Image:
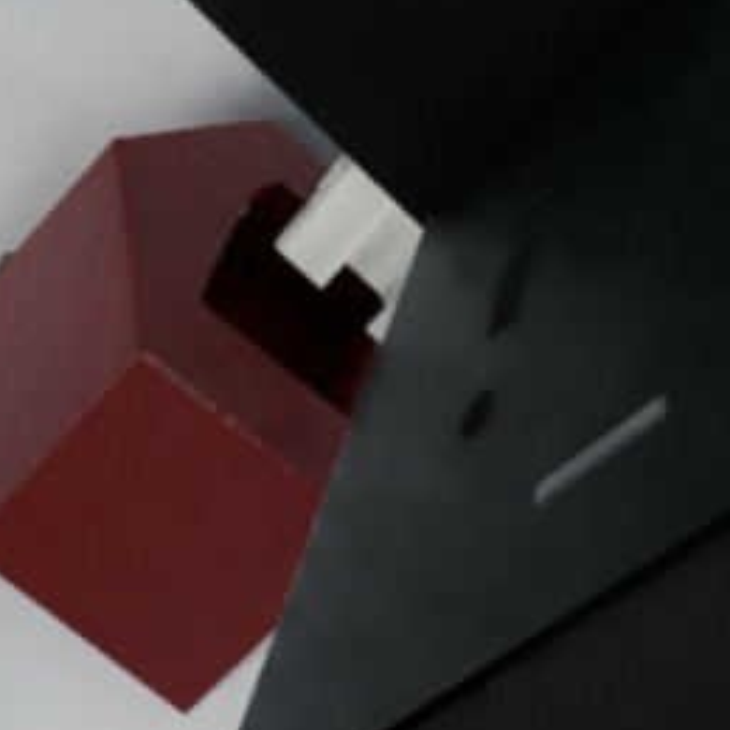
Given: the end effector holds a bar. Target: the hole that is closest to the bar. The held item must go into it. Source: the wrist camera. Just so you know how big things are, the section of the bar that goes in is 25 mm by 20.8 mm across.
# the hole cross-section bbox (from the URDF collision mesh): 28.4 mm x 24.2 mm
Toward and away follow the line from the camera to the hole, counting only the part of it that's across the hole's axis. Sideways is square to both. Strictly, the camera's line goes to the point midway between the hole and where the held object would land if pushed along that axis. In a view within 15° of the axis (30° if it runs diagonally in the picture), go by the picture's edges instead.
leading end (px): (379, 255)
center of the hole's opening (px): (313, 291)
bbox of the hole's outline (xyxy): [198, 167, 407, 438]
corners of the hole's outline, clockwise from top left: (263, 167), (407, 284), (373, 438), (198, 299)
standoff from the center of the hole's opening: 11 mm
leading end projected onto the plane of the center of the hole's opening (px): (320, 315)
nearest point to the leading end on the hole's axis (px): (371, 232)
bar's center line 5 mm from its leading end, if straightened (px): (407, 226)
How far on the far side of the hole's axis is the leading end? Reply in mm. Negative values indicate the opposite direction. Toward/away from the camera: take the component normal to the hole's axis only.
-2
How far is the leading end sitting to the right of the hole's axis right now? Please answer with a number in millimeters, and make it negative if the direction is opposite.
3
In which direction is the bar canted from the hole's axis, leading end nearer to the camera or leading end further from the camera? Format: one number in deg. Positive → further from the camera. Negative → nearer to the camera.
5
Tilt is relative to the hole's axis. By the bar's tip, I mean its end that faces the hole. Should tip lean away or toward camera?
toward
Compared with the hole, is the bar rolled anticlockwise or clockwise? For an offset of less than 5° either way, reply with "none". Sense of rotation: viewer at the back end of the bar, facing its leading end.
clockwise
